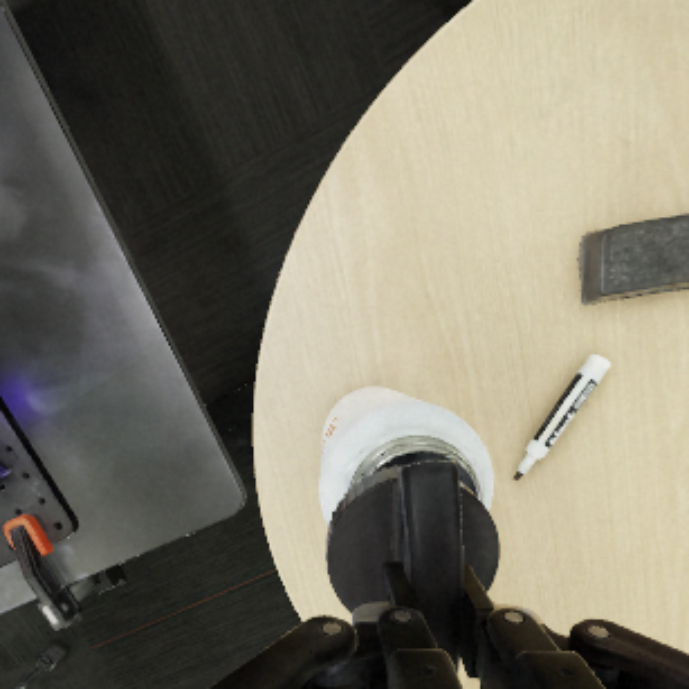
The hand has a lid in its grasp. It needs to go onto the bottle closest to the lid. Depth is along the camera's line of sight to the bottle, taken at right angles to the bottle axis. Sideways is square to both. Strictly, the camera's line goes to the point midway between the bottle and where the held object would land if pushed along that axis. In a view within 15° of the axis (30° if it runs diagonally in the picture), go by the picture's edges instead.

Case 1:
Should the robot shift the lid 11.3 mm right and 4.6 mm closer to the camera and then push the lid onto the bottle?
Yes. It's already straight, so go ahead.

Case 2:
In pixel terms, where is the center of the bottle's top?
(418, 511)

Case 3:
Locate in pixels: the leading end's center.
(404, 540)

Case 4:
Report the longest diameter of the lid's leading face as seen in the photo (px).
159

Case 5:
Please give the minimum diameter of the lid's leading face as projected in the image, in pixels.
145

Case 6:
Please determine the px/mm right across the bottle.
2.3

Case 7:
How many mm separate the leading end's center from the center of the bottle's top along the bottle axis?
Can't tell exactly at this size: about 0 to 18 mm. A closer look would settle it.

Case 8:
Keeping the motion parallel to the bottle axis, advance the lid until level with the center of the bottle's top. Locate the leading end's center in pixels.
(400, 531)

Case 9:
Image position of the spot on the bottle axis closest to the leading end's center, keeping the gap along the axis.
(423, 519)

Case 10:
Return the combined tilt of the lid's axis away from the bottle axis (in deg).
1
